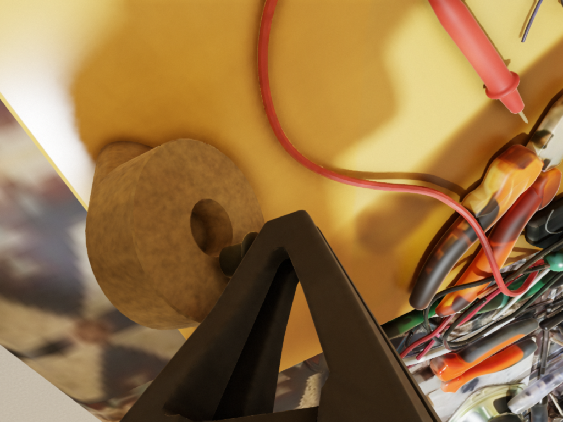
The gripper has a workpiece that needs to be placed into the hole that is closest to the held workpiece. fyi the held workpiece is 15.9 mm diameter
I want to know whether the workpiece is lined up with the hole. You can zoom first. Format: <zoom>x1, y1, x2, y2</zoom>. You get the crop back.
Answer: <zoom>140, 180, 350, 390</zoom>
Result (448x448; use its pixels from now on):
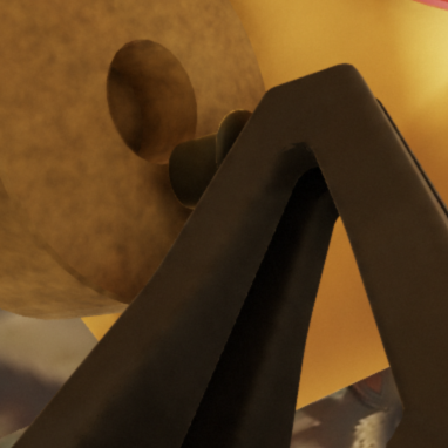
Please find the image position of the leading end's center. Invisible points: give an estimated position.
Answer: (187, 175)
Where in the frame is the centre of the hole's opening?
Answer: (154, 101)
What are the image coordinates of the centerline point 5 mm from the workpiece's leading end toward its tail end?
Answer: (214, 169)
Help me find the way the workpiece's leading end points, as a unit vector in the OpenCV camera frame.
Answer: [-0.87, 0.24, 0.44]
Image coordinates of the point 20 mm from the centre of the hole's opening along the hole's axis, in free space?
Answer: (254, 70)
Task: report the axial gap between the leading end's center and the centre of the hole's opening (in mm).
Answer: 3.4
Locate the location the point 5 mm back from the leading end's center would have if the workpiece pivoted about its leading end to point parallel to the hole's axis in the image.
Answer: (212, 170)
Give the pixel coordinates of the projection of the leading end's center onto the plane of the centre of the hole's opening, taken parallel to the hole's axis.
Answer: (171, 179)
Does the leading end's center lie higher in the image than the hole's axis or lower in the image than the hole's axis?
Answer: Lower
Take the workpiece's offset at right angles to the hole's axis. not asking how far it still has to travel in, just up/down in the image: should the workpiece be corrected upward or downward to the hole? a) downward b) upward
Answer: b
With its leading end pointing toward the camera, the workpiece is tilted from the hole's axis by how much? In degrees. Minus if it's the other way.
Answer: +5.8
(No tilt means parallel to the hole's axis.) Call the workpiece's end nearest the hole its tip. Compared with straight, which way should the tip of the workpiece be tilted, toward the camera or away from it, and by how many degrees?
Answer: Away from the camera, 5.8°
